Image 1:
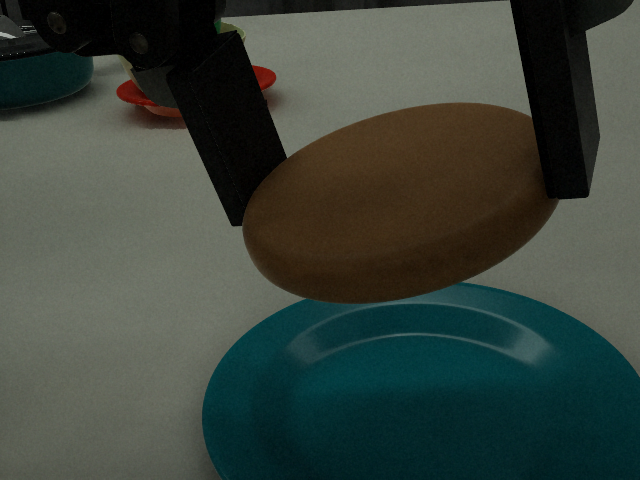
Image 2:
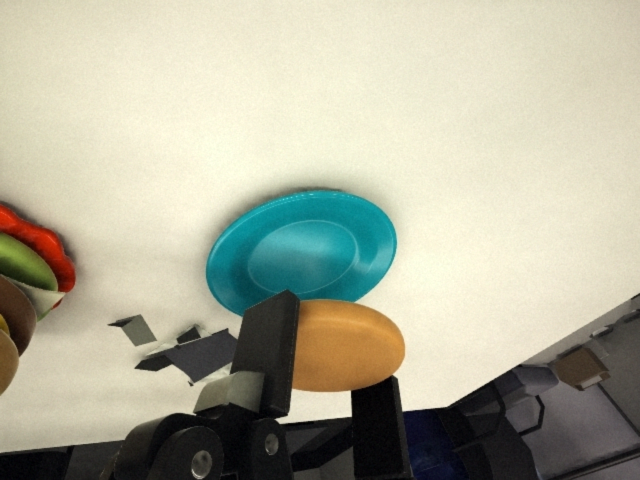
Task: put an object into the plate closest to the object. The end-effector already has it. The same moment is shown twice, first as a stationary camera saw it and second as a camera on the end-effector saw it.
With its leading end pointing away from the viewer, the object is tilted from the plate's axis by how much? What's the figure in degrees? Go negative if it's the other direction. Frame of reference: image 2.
4
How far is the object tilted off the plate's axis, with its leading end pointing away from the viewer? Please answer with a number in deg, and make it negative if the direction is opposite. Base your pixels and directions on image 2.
4
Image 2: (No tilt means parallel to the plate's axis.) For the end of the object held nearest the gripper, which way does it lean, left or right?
left
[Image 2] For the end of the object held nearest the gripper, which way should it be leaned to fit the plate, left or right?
right
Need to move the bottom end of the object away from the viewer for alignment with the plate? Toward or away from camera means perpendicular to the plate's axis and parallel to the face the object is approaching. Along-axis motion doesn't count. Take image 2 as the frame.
Yes
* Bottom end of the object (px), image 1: (401, 211)
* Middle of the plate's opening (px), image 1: (417, 383)
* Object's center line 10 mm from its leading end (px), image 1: (390, 170)
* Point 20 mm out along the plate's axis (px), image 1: (417, 309)
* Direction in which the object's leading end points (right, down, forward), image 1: [0.29, 0.82, 0.50]
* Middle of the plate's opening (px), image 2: (306, 270)
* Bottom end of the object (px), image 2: (324, 340)
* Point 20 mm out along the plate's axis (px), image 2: (315, 301)
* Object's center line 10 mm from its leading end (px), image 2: (323, 363)
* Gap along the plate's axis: 42.5 mm
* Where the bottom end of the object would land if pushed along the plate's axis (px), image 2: (304, 265)
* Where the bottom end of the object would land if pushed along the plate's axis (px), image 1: (403, 376)
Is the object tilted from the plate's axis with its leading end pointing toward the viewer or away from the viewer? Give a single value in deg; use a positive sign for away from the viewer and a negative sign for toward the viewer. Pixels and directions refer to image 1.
7
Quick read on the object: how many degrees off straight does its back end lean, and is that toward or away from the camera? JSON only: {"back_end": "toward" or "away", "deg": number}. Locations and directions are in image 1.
{"back_end": "toward", "deg": 7}
